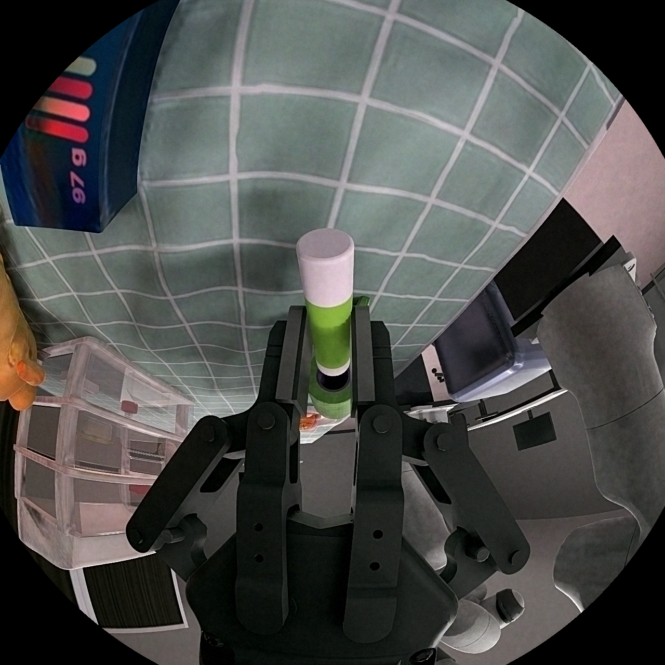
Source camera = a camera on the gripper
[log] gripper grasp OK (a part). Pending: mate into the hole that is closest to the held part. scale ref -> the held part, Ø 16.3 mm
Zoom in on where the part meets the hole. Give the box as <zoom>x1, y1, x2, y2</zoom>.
<zoom>260, 280, 430, 450</zoom>
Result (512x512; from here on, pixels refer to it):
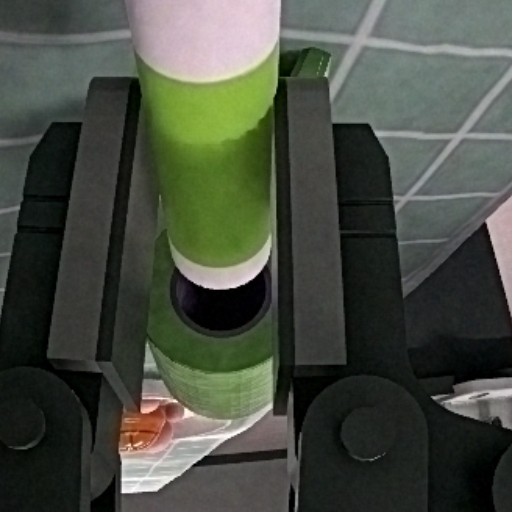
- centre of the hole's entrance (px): [221, 288]
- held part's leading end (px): [220, 245]
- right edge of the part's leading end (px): [270, 242]
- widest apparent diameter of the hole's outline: 89 px
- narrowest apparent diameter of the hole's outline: 83 px
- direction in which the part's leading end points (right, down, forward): [0.04, 0.57, 0.82]
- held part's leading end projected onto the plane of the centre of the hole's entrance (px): [223, 297]
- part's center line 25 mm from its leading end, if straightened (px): [217, 173]
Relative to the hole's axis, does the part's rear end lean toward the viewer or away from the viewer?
away
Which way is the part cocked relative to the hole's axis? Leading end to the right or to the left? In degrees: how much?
1° right
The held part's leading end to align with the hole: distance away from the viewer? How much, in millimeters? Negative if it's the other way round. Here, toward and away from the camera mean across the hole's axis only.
2.0
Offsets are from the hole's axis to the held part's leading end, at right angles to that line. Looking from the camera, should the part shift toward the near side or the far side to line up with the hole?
Far side
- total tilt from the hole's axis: 5°
